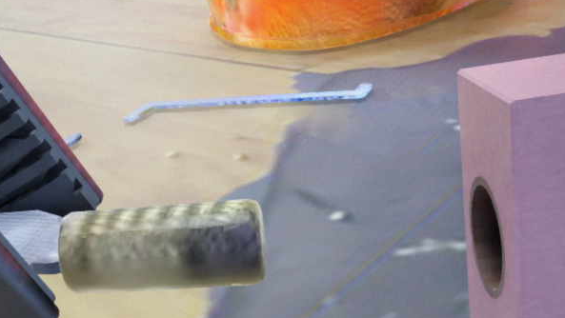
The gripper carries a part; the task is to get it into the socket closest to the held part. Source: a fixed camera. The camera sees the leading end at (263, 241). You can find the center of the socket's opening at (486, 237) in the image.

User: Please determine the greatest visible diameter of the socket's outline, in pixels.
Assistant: 106
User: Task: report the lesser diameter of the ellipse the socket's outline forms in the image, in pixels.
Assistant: 27
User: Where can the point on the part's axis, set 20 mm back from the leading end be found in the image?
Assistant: (128, 249)
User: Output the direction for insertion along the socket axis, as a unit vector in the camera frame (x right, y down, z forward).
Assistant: [0.99, -0.14, -0.08]
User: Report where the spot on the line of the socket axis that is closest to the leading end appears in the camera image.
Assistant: (266, 267)
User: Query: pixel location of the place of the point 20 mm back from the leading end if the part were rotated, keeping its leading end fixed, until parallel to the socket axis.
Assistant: (127, 259)
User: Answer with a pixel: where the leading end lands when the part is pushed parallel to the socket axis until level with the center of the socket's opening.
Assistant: (501, 208)
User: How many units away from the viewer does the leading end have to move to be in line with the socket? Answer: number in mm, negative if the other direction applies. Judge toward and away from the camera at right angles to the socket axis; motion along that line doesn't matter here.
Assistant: +10
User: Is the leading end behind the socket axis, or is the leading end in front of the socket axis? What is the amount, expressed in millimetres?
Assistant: 10 mm in front
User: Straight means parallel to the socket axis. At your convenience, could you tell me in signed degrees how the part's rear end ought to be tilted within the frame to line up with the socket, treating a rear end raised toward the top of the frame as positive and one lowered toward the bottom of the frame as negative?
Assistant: -4°
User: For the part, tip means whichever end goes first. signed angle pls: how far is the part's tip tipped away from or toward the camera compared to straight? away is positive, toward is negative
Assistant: -5°
